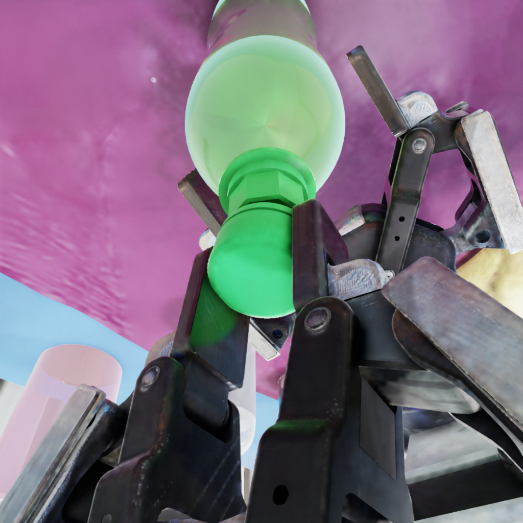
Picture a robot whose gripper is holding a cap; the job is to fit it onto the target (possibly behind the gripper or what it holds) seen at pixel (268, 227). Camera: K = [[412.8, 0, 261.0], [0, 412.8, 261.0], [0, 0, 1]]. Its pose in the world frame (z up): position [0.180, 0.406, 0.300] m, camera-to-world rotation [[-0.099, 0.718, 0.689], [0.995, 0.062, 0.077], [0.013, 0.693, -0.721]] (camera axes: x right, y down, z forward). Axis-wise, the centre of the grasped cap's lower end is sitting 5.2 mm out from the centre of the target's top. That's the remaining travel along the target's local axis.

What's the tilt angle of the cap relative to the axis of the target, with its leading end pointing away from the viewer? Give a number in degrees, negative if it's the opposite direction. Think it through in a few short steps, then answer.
If it were straight, the cap would be seen about 42° from end-on
It's seen about 37° from end-on
Its back end leans 42 - 37 = 5° toward the viewer, so its leading end points away from the viewer
=> 5
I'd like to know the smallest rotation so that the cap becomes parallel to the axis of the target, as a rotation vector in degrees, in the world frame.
[-10, 5, 0]
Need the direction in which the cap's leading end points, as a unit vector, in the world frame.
[0.08, 0.17, -0.98]
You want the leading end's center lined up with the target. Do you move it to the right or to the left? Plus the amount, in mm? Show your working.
Leading end at (268, 246), target at (268, 227)
Gap along the axis ≈ 5.2 mm
Pushed straight on, it lands at (267, 234)
Its miss has a component of 1.1 px to the left
Scale that way ≈ 3.33 px/mm
Offset = 1.1 / 3.33 = 0.3 mm
=> 0.3 mm right
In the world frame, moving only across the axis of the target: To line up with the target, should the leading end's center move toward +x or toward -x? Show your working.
Move to the right ≈ 0.3 mm, along [-0.14, 0.99, 0.00]
Move away from the viewer ≈ -2.6 mm, along [0.99, 0.14, 0.00]
x: 0.3 × -0.14 + -2.6 × 0.99 = -2.6 mm
=> -x
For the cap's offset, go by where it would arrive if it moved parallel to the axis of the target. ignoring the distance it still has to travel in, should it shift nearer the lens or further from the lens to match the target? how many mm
nearer the lens, 2.6 mm
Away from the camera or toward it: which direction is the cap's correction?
Toward the camera.
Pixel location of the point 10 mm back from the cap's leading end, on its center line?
(263, 267)
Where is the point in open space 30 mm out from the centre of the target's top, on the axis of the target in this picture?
(271, 305)
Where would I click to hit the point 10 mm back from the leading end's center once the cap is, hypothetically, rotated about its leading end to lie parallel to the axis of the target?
(269, 270)
